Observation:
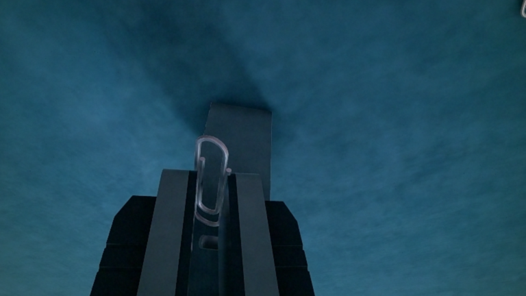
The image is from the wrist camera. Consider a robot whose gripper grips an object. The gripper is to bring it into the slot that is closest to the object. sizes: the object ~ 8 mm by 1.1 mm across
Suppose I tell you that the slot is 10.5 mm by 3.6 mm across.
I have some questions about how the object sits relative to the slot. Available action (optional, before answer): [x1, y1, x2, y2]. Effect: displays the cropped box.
[120, 120, 270, 270]
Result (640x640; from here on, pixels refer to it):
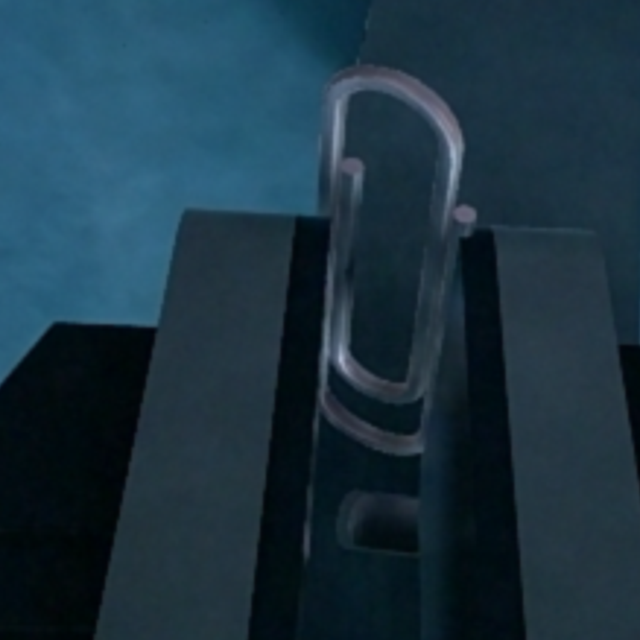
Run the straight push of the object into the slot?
Not yet. Twist the object 20° counterclockwise, as seen from its rear end. Move the object 5 mm right. Then push it straight in.
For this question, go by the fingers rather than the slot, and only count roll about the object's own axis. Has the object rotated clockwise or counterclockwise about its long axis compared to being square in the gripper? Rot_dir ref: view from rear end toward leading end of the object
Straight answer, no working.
Clockwise
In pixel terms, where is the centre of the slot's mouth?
[434, 528]
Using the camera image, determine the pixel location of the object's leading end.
[369, 441]
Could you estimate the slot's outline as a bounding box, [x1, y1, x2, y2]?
[348, 495, 519, 562]
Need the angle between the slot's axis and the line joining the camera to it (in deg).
29°
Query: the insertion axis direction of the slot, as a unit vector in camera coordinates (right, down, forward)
[-0.17, 0.70, 0.69]
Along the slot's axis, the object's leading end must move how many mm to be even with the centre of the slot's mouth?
10 mm
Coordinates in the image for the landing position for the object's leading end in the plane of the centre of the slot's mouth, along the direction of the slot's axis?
[360, 525]
